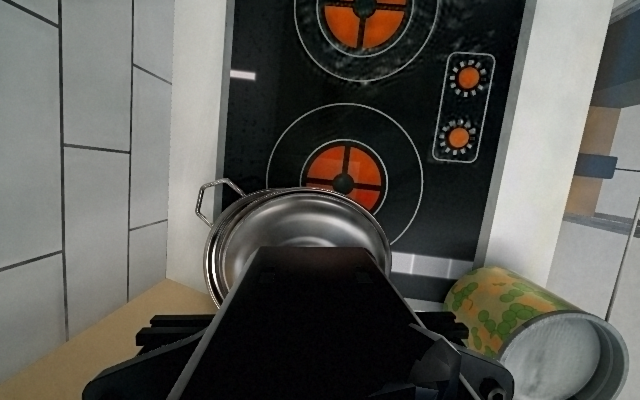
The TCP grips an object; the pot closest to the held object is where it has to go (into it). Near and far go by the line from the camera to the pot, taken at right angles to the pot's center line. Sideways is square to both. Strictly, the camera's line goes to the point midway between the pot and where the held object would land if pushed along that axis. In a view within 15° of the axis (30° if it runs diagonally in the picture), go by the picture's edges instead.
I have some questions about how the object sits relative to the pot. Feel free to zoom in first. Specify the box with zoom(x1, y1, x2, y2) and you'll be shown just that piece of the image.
zoom(160, 70, 490, 400)
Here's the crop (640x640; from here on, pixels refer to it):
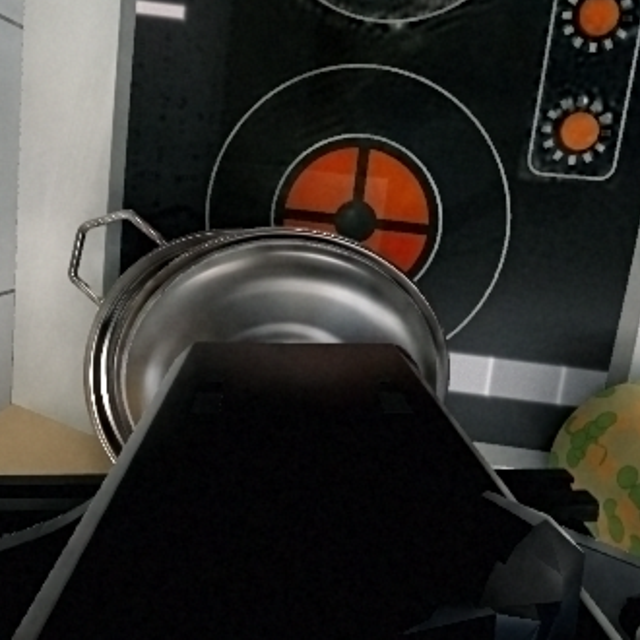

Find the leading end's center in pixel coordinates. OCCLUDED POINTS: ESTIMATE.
(283, 385)

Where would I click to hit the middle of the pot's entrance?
(236, 388)

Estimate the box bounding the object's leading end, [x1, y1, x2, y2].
[113, 225, 448, 512]

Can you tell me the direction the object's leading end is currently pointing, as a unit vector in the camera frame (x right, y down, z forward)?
[-0.05, -0.33, 0.94]

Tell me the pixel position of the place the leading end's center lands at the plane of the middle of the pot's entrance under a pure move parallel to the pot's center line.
(291, 363)

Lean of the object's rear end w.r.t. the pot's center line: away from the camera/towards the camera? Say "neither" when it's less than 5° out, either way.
away

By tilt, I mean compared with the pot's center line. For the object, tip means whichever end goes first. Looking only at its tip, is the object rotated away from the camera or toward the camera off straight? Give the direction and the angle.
Toward the camera, 9°

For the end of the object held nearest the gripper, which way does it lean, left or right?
right

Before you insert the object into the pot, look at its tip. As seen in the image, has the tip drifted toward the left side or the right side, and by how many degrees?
The left side, 12 degrees

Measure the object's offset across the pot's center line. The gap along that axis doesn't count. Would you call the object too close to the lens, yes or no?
Yes

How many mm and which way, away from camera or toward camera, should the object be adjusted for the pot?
14.8 mm away from the camera.
